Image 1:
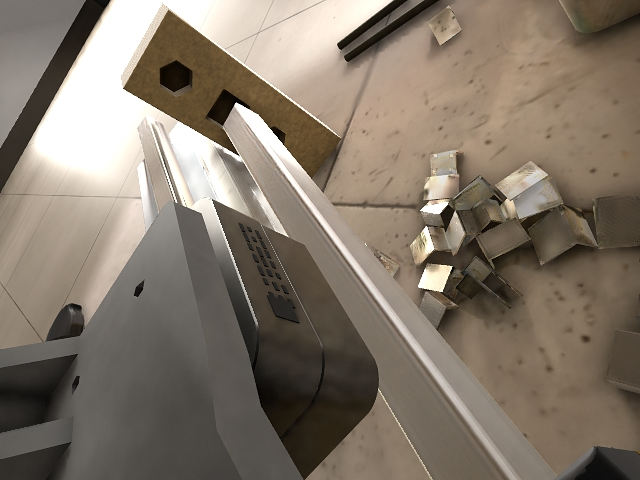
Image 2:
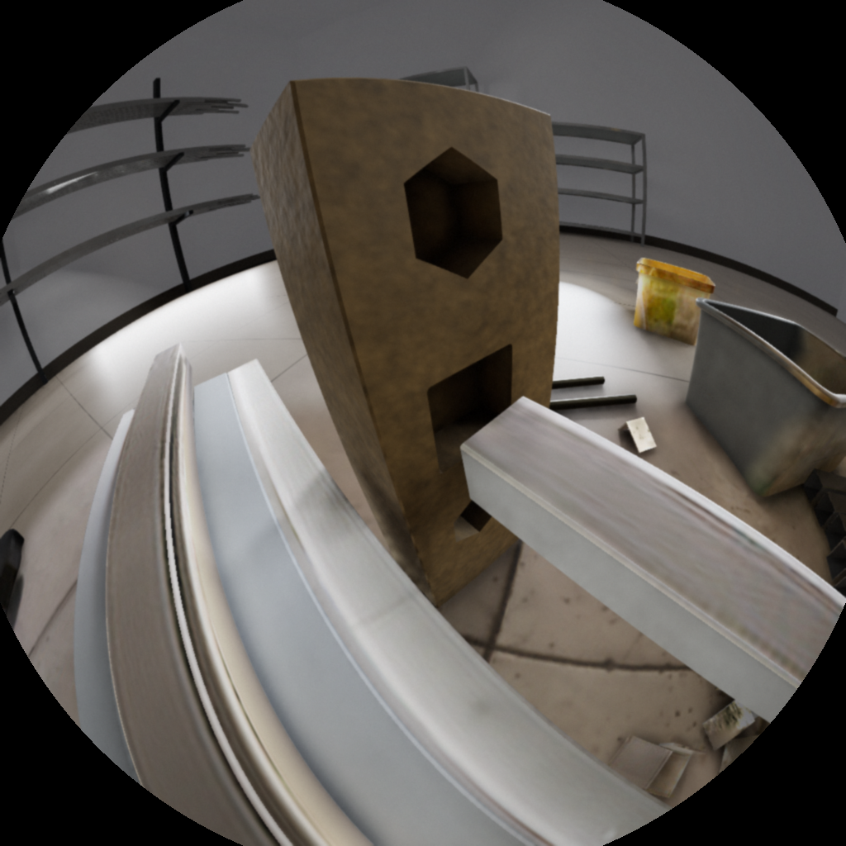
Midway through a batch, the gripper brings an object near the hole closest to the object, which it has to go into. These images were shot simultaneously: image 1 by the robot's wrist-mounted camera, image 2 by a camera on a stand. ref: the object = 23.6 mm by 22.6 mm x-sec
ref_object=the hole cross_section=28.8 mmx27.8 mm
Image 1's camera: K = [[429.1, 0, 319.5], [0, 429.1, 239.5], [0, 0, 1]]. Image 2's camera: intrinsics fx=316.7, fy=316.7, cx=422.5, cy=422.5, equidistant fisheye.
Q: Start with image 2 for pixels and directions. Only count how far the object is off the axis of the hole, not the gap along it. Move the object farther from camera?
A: No
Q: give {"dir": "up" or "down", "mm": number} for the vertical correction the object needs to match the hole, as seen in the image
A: {"dir": "up", "mm": 6}
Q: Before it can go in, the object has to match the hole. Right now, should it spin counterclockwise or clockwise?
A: clockwise
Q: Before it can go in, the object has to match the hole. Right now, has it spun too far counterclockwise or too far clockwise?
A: counterclockwise
